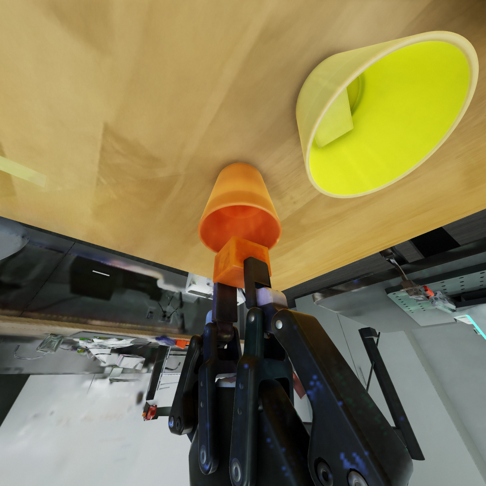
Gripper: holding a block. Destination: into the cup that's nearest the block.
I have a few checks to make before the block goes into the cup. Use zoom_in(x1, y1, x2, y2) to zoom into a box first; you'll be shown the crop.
zoom_in(150, 160, 320, 330)
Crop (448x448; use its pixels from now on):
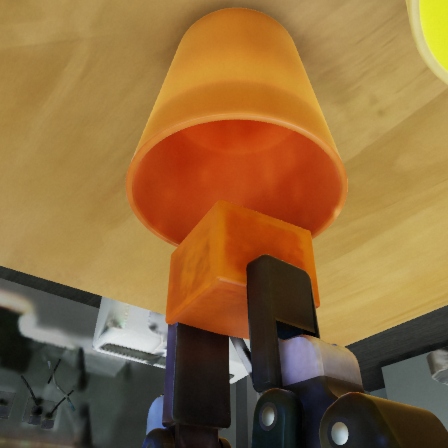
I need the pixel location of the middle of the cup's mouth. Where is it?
(237, 200)
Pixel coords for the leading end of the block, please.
(238, 242)
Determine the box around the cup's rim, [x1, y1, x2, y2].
[132, 119, 340, 255]
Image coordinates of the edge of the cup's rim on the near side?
(236, 119)
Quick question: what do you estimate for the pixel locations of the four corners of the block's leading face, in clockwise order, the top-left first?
(219, 196), (312, 229), (253, 277), (168, 254)
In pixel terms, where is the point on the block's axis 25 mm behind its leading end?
(241, 307)
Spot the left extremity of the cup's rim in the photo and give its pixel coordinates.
(134, 201)
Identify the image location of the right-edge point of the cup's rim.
(339, 199)
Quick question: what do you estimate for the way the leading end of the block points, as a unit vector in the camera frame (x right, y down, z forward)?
[-0.04, -0.80, 0.60]
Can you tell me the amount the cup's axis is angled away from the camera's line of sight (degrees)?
50°
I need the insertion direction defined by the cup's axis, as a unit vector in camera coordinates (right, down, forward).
[-0.02, -0.79, 0.61]
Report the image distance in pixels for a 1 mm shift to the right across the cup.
2.8
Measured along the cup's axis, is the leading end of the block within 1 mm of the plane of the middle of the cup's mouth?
No
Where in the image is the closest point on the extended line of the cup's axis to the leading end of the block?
(237, 228)
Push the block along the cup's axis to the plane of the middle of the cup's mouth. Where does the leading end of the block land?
(238, 214)
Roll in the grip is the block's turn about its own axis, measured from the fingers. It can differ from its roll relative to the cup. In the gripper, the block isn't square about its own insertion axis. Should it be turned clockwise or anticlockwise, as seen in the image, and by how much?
clockwise, 10°
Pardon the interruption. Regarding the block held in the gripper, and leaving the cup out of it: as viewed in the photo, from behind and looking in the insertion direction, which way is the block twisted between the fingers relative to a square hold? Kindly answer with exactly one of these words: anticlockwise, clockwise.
anticlockwise
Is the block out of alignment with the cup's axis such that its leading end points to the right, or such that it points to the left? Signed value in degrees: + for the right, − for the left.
-1
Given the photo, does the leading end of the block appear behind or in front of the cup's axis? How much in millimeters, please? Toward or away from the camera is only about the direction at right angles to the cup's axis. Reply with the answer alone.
Behind, 8 mm
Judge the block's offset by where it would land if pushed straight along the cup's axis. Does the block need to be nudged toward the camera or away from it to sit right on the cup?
Toward it
